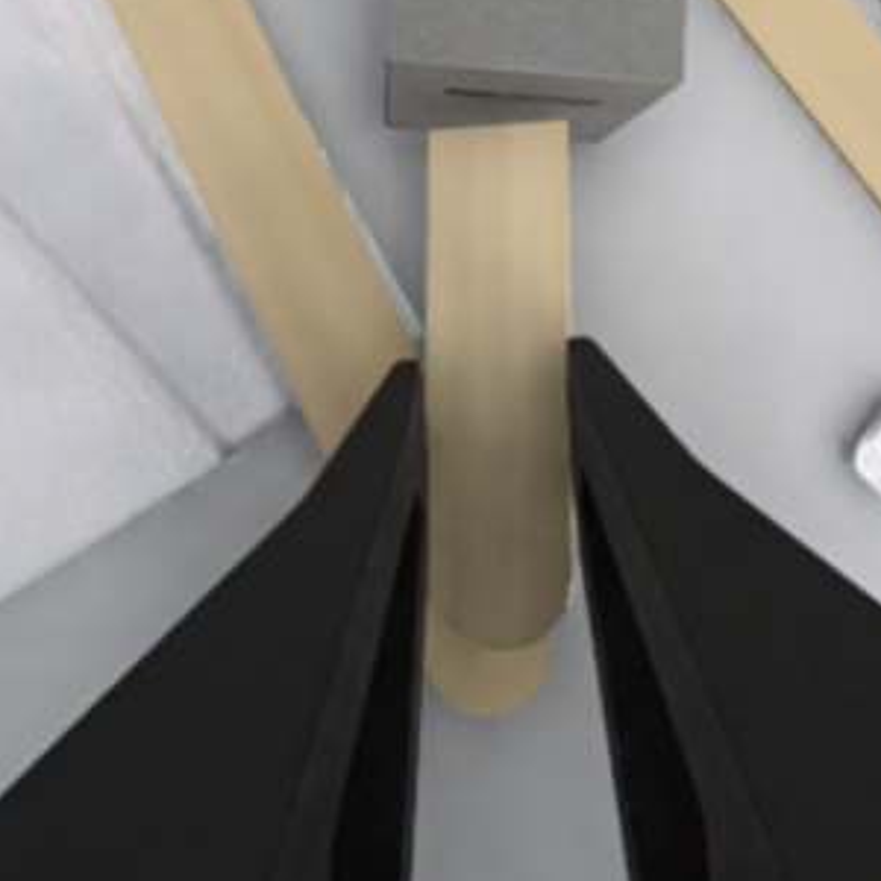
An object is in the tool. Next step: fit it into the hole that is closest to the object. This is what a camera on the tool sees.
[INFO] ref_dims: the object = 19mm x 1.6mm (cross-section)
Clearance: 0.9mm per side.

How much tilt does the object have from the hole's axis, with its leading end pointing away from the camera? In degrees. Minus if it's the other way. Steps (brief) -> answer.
If it were straight, the object would be seen about 79° from end-on
It's seen about 77° from end-on
Its rear end leans 79 - 77 = 2° towards the camera, so its leading end points away from the camera
Final answer: +2

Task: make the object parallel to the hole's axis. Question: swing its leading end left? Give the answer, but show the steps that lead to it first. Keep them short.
Leading end at [496, 126]
50 mm back along its center line: [498, 519]
If it were straight, that would be at [473, 516]
The difference has a component of 24.5 px right
At about 7.98 px/mm, that's 24.5 / 7.98 = 3.1 mm
Its rear end leans asin(3.1 / 50) = 4° that way, so its leading end points left
Final answer: no

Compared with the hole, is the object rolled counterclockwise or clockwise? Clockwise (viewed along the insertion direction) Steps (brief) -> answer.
Across its leading end, its midline runs from [430, 131] to [565, 121]
Matched to the hole, that would run from [425, 125] to [566, 128]
So it's rolled about 25° counterclockwise
Final answer: counterclockwise

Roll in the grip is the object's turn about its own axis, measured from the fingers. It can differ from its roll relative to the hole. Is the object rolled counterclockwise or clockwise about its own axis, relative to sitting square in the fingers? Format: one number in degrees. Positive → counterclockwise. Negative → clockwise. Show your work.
Across its leading end, its midline runs from [430, 131] to [565, 121]
Square in the fingers, that would run from [425, 127] to [567, 126]
So it's rolled about 18° counterclockwise
Final answer: +18

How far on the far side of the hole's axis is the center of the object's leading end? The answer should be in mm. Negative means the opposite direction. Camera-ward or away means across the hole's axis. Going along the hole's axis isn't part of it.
+2.6

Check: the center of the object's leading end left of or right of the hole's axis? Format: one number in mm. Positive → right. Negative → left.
-3.2

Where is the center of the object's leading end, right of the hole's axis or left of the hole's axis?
left
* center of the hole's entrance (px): [522, 97]
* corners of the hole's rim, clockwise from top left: [445, 88], [602, 101], [597, 106], [443, 93]
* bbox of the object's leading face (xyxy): [428, 120, 567, 132]
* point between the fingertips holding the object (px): [494, 386]
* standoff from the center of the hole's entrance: 3.6 mm
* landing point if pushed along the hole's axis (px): [498, 100]
